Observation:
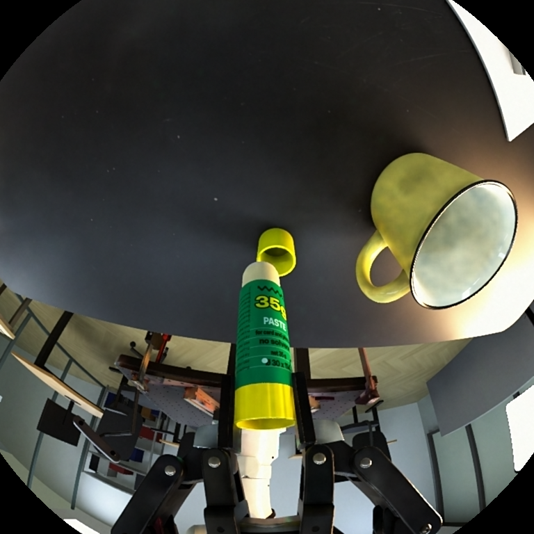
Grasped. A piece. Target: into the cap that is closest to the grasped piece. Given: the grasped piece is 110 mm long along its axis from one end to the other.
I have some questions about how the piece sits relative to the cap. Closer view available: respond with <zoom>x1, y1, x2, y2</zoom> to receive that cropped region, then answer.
<zoom>180, 180, 360, 360</zoom>
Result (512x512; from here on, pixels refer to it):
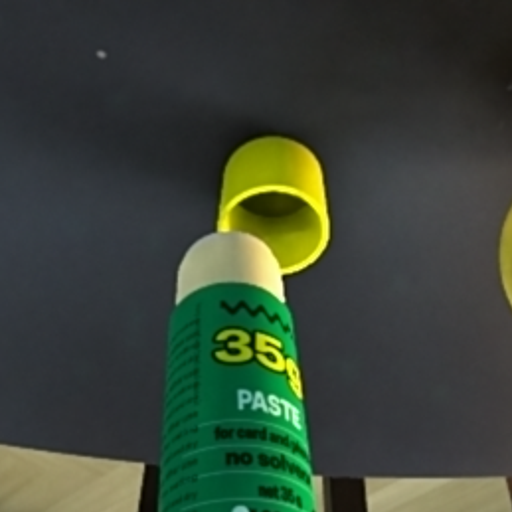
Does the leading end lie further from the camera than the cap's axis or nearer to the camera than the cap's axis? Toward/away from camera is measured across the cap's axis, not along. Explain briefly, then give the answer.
Leading end at x=228, y=266, cap at x=273, y=232
Gap along the axis ≈ 8.8 mm
Pushed straight in, it lands at x=230, y=246
Its miss has a component of 15.7 px further from the camera
Scale that way ≈ 2.84 px/mm
Offset = 15.7 / 2.84 = 5.5 mm
Answer: Further
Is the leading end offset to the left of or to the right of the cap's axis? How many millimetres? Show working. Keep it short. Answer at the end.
Leading end at x=228, y=266, cap at x=273, y=232
Gap along the axis ≈ 8.8 mm
Pushed straight in, it lands at x=230, y=246
Its miss has a component of 42.2 px to the left
Scale that way ≈ 3.59 px/mm
Offset = 42.2 / 3.59 = 11.8 mm
Answer: 11.8 mm left
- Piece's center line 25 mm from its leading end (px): x=230, y=332
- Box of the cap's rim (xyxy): [222, 190, 323, 270]
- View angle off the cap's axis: 37 deg
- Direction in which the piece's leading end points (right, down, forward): [-0.04, -0.61, 0.79]
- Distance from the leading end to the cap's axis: 13.0 mm
